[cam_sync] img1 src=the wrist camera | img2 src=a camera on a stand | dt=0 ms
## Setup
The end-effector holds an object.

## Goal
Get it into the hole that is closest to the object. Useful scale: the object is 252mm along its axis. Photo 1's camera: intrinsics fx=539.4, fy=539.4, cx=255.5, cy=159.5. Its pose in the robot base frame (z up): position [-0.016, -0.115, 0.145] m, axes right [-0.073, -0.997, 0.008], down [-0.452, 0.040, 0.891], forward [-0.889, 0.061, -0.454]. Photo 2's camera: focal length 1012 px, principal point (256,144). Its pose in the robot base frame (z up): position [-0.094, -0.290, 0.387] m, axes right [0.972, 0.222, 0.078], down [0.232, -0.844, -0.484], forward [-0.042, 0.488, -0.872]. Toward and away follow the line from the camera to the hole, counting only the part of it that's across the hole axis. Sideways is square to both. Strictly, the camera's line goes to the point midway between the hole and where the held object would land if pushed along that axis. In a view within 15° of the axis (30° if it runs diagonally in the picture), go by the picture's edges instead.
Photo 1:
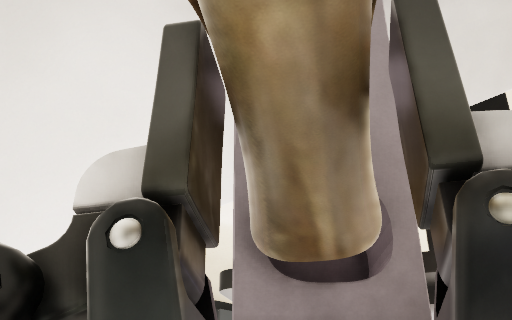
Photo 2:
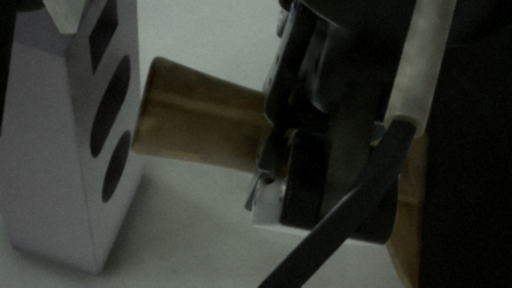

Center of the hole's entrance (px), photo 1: (327,230)
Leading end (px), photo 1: (315,218)
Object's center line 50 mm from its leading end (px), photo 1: (296,82)
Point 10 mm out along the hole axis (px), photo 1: (332,217)
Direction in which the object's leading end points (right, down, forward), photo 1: [0.15, 0.59, 0.79]
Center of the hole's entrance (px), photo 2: (111,106)
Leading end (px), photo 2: (141,104)
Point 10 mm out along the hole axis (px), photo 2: (139,115)
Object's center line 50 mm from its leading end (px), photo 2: (283,139)
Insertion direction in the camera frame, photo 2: [-0.95, -0.30, 0.08]
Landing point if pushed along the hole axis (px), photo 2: (116,96)
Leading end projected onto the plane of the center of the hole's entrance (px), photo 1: (311,229)
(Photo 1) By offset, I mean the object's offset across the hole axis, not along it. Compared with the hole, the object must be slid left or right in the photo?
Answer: Right
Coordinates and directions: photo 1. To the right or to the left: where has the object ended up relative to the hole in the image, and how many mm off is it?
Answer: To the left, 4.3 mm
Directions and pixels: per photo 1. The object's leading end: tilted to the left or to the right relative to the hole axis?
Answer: Right
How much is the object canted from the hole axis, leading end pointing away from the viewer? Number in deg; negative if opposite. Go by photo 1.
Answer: -6
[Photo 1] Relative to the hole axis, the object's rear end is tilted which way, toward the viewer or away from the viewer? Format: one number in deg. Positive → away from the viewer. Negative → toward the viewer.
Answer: 6
